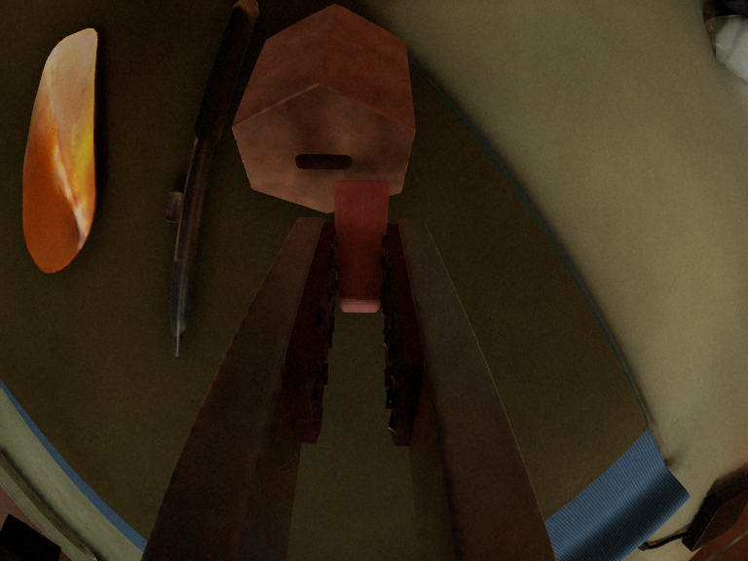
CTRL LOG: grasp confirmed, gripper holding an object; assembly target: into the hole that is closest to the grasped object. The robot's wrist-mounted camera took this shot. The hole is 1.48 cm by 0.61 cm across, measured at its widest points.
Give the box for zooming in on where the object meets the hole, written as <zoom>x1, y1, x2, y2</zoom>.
<zoom>250, 140, 500, 390</zoom>
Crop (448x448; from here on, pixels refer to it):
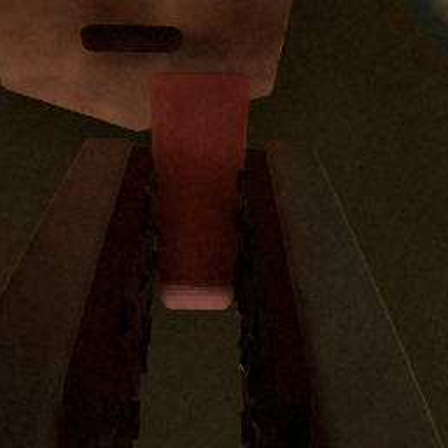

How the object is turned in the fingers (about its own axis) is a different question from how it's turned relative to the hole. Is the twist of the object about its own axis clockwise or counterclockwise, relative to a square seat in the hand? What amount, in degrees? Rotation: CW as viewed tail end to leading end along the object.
0°

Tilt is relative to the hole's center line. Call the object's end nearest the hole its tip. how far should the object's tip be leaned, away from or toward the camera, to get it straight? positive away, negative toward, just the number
-9°

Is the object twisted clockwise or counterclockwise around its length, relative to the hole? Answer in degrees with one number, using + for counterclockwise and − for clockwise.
+2

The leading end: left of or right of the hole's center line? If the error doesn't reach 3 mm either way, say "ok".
Right

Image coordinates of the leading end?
(200, 80)

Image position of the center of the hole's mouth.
(131, 39)

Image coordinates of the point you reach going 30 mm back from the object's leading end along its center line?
(197, 271)

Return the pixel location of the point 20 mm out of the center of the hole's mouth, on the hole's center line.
(120, 155)

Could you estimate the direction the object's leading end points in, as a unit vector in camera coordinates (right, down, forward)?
[-0.01, -0.86, 0.51]

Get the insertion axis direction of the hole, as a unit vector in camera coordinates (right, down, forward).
[0.00, -0.93, 0.38]

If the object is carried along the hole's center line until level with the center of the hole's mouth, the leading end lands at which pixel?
(201, 38)
